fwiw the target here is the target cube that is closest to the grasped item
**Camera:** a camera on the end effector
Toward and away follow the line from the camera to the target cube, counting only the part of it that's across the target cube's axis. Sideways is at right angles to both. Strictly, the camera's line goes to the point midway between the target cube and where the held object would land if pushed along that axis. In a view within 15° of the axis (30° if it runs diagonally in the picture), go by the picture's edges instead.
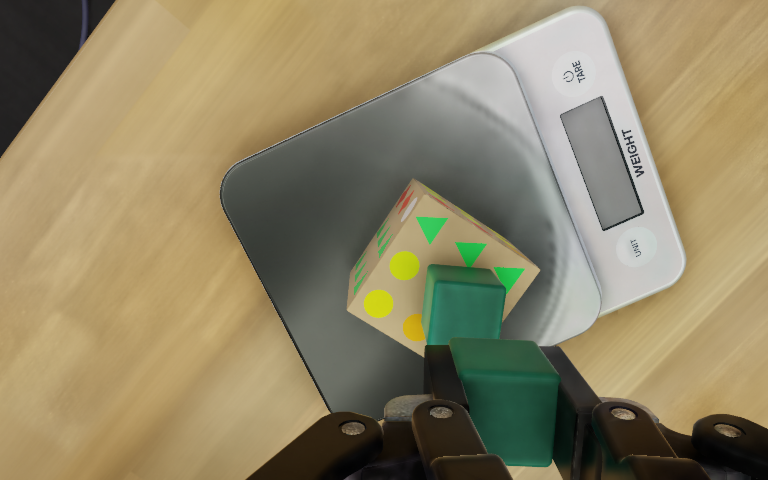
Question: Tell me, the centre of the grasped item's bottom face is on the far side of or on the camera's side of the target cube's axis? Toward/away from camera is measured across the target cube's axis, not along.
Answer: Far side
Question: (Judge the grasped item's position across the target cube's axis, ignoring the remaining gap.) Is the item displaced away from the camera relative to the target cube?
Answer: Yes
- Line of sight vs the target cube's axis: 22.6 deg
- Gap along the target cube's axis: 34.8 mm
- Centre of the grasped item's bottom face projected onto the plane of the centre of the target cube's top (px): [468, 333]
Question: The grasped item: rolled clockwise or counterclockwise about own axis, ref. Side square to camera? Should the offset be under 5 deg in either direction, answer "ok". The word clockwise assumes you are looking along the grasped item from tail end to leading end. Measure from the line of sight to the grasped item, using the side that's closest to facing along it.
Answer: Clockwise
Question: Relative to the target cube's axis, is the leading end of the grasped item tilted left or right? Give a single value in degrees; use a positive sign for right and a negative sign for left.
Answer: 0.8
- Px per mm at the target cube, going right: 2.9
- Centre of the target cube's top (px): [467, 319]
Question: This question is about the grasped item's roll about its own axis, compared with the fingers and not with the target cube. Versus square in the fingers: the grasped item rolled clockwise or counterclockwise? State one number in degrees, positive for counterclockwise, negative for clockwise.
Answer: -2.1
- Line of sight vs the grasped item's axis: 26.6 deg
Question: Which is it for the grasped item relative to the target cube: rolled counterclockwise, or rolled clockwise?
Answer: Counterclockwise
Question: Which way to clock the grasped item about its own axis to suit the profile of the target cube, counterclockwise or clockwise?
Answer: Clockwise
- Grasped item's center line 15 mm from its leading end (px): [499, 402]
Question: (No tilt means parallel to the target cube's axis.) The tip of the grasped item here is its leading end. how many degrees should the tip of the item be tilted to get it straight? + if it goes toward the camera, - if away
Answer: +1.9°
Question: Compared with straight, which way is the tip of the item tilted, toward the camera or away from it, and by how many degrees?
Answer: Away from the camera, 1.9°
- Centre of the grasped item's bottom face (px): [488, 378]
